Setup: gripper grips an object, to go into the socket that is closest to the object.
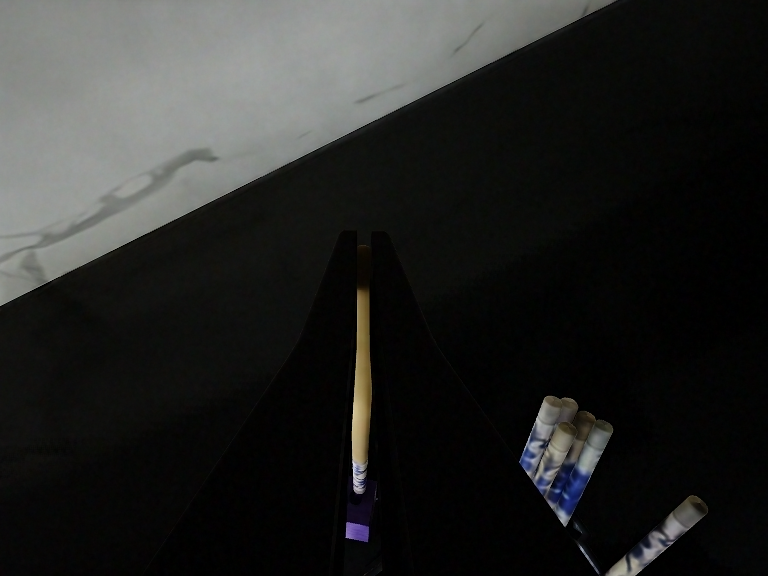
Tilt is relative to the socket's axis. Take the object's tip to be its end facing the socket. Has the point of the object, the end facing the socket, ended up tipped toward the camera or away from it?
Away from it
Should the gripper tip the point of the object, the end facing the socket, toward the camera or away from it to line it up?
Toward the camera
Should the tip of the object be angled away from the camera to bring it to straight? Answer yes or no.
no
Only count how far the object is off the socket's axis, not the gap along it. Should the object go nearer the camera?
Yes
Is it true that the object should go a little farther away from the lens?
No
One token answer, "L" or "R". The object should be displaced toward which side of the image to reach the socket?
L
